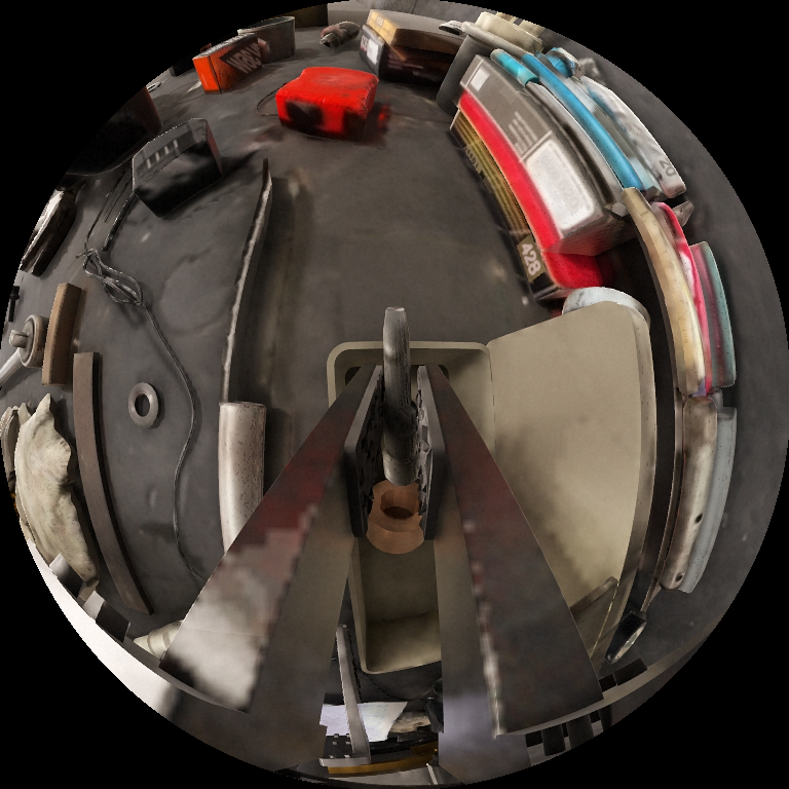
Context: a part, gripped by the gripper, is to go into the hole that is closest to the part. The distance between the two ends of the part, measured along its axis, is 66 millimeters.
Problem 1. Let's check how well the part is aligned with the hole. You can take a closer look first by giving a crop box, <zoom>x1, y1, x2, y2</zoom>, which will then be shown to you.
<zoom>270, 330, 510, 570</zoom>
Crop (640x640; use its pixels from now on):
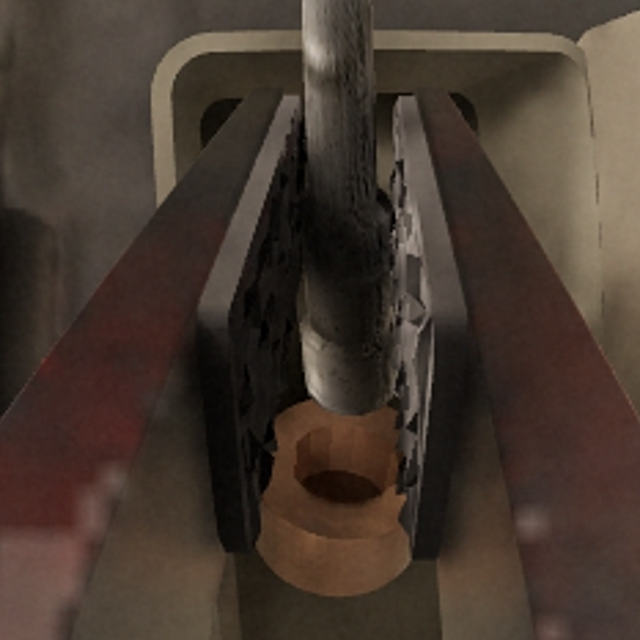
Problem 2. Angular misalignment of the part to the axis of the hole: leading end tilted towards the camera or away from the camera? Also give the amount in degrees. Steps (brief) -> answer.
Leading end at (351,382)
50 mm back along its center line: (340,92)
If it were straight, that would be at (385,70)
The difference has a component of 21.5 px towards the camera
At about 3.63 px/mm, that's 21.5 / 3.63 = 5.9 mm
Its rear end leans asin(5.9 / 50) = 7° that way, so its leading end points away from the camera
So: Away, 7°
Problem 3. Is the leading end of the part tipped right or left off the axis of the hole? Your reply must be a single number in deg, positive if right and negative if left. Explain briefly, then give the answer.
Leading end at (351,382)
50 mm back along its center line: (340,92)
If it were straight, that would be at (385,70)
The difference has a component of 40.5 px left
At about 9.23 px/mm, that's 40.5 / 9.23 = 4.4 mm
Its rear end leans asin(4.4 / 50) = 5° that way, so its leading end points right
So: 5
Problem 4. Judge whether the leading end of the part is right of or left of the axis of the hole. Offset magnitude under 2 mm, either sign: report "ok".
ok
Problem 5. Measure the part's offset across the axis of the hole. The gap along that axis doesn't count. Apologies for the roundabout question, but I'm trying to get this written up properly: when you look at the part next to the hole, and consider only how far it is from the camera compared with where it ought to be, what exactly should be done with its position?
Move it closer to the camera
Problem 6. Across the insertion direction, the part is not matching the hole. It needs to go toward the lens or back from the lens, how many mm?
Toward the lens, 3.2 mm.
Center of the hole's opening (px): (344,462)
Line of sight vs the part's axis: 37°
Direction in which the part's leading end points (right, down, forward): [0.04, 0.80, 0.60]
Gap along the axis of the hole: 16.0 mm
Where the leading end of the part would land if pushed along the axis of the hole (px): (343,447)
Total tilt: 8°
